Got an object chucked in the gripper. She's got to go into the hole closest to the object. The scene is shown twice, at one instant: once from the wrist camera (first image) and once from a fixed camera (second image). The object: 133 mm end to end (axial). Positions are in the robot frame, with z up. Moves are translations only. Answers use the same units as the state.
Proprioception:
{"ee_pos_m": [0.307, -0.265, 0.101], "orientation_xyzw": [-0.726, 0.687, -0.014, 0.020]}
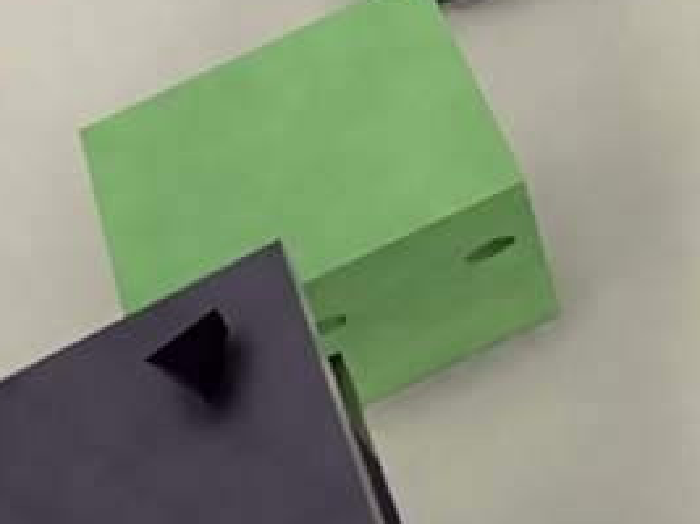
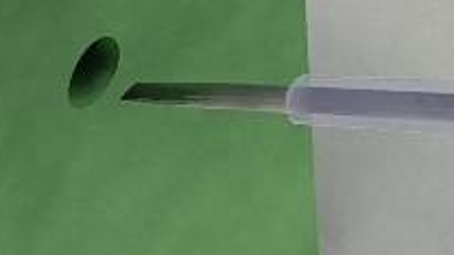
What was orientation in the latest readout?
[-0.726, 0.687, -0.014, 0.020]
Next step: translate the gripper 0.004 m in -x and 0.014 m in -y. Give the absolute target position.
[0.303, -0.279, 0.101]
